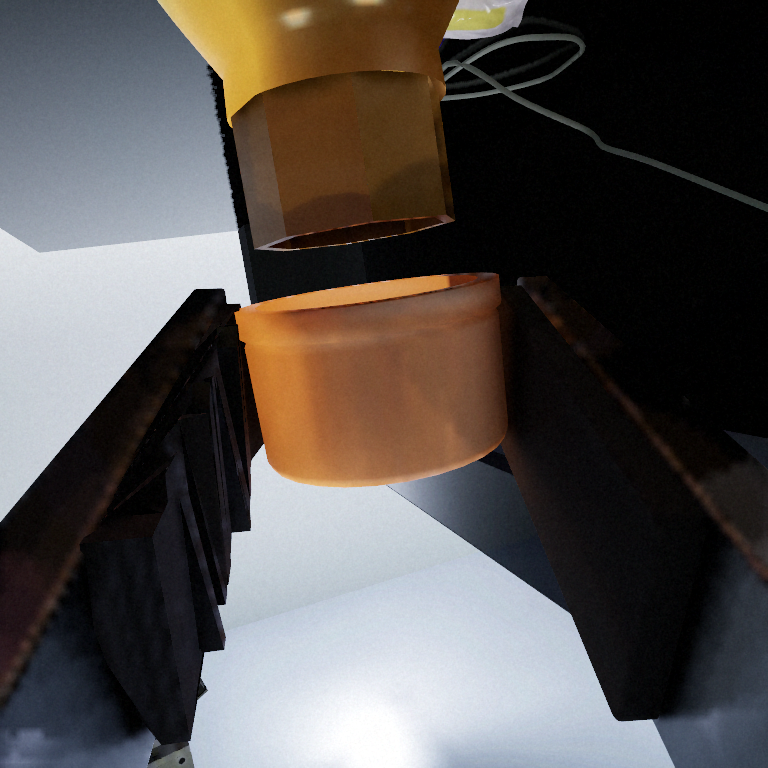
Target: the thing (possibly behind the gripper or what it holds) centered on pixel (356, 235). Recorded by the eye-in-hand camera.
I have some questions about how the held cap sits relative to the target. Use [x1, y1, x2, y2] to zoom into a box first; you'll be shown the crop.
[130, 100, 550, 520]
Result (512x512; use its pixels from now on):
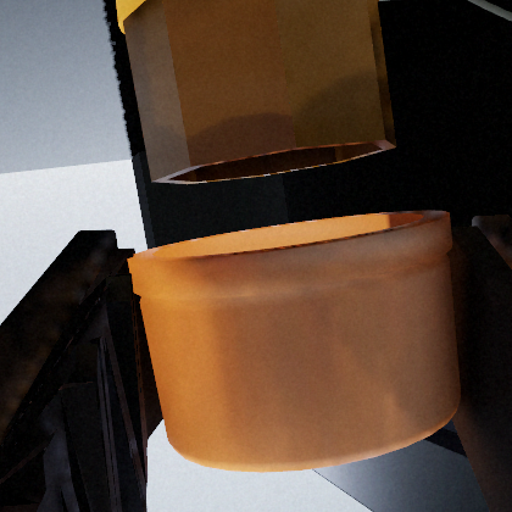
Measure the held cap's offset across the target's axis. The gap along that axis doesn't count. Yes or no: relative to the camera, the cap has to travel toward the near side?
No
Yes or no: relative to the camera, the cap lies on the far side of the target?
No
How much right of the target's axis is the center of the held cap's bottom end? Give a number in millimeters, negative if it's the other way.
0
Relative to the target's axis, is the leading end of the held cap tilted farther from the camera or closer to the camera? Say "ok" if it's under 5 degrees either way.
ok
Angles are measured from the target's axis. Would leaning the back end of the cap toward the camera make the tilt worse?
No
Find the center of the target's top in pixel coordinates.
(276, 165)
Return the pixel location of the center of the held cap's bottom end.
(288, 233)
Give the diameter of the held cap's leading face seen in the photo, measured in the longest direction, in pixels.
325
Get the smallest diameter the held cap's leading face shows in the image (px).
25
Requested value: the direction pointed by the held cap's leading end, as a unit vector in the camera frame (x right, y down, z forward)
[-0.14, -0.97, -0.22]
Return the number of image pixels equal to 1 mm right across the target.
9.7
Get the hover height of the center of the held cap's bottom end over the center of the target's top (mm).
7
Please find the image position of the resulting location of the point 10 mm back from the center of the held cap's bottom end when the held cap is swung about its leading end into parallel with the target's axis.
(303, 334)
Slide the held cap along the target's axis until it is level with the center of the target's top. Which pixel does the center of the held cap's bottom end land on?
(276, 160)
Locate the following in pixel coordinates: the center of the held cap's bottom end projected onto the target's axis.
(286, 233)
